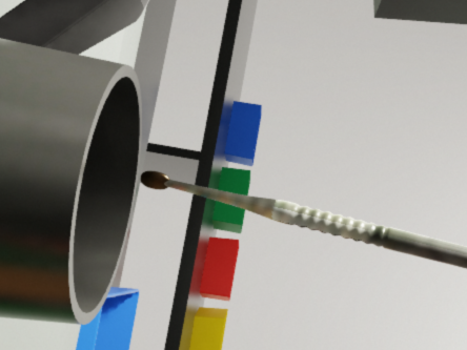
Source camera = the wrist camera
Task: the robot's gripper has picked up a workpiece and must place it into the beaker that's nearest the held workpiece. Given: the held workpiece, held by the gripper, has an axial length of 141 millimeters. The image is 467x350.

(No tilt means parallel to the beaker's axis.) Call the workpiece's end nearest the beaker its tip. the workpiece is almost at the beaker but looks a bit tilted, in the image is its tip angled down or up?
its tip is angled up.
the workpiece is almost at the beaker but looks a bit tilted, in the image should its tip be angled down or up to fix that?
its tip should be angled down.
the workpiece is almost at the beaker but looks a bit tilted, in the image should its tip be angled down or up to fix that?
its tip should be angled down.
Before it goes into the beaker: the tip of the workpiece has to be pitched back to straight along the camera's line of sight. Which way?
Toward the lens
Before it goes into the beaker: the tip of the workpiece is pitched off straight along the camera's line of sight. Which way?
Away from the lens
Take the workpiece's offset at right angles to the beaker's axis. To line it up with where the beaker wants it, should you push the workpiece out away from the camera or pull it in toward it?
Pull in
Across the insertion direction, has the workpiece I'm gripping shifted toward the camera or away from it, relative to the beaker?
It has shifted away from the camera.
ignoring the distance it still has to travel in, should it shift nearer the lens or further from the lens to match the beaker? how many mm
nearer the lens, 3 mm
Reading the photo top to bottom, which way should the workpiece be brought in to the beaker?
Toward the bottom
